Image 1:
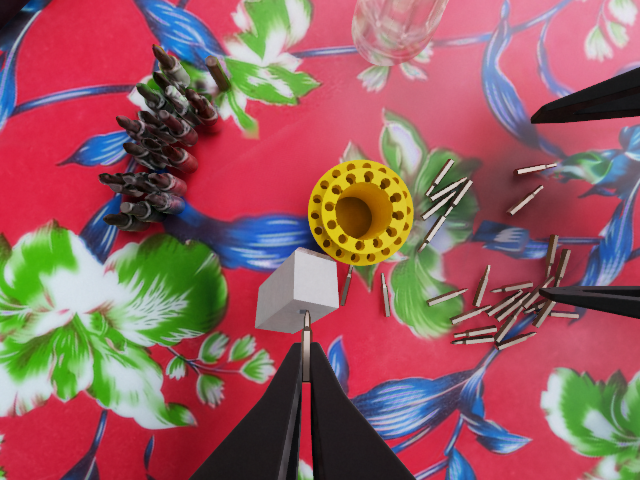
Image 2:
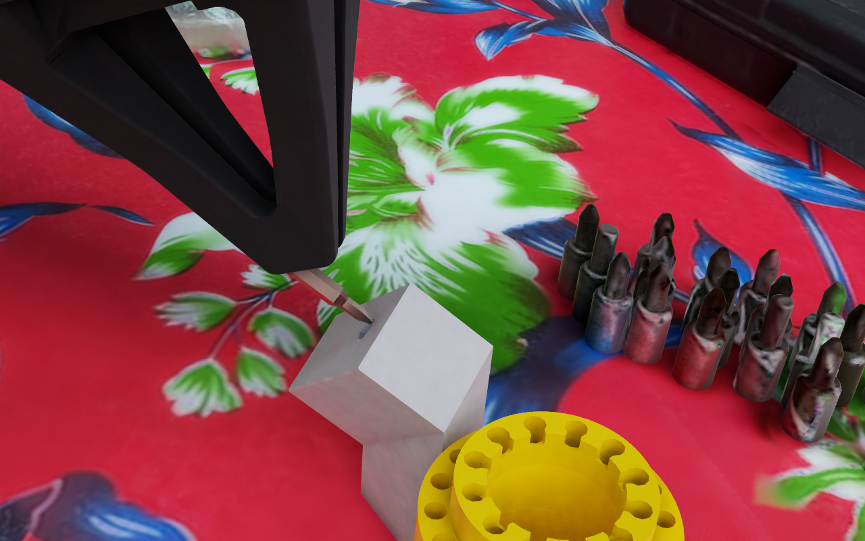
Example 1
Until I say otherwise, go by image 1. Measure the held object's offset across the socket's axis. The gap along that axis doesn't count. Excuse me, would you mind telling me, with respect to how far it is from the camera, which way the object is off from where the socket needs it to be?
Too near the camera
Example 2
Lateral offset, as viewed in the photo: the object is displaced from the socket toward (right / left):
Right
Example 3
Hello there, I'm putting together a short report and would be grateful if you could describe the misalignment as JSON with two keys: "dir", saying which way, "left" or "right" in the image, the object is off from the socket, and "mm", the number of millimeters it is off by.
{"dir": "right", "mm": 2.0}
